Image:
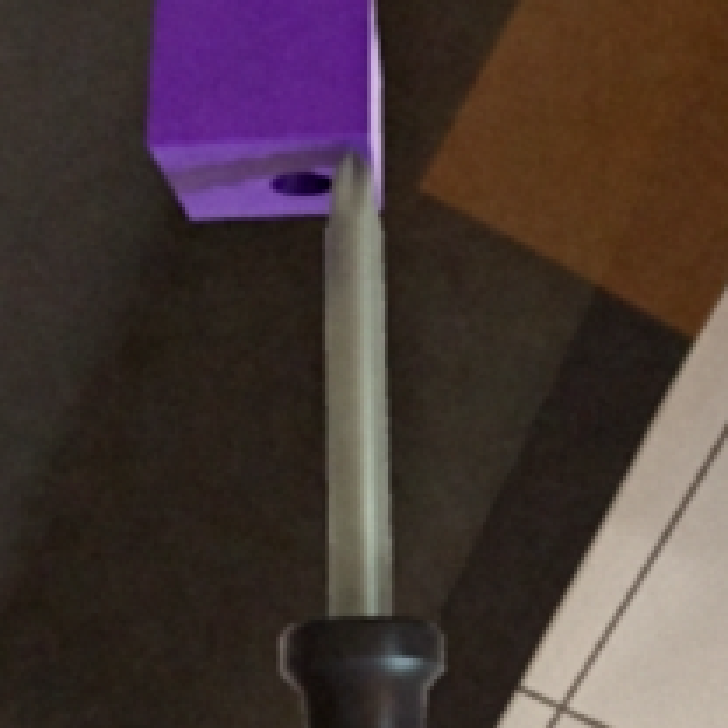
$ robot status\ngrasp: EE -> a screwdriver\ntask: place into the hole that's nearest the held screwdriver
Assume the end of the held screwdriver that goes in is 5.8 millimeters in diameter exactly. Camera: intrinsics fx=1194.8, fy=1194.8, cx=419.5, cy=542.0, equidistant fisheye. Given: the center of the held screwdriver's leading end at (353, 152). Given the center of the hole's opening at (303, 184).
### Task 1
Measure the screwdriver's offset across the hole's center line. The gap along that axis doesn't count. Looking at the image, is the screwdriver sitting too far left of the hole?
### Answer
No
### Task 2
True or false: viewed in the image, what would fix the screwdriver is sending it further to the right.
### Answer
False
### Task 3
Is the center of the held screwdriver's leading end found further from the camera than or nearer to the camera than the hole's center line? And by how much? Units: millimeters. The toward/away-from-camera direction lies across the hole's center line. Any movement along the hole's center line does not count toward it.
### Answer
10 mm nearer
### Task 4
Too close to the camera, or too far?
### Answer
Too close.
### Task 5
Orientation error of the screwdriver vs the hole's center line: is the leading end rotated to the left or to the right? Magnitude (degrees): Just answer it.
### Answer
0°
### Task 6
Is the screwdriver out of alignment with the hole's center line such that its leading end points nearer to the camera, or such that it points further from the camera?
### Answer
further
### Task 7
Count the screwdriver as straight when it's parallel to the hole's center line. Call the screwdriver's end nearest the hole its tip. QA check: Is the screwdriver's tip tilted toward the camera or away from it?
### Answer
The tip is tilted 11° away from the camera.
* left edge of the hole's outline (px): (269, 185)
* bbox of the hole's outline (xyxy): [269, 172, 336, 196]
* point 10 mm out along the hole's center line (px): (302, 265)
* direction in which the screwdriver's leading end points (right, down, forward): [-0.03, -0.97, 0.26]
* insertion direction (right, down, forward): [-0.02, -1.00, 0.07]
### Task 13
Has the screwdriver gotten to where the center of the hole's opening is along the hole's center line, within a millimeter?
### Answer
yes
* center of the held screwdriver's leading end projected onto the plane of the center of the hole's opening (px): (353, 150)
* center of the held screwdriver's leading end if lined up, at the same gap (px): (303, 186)
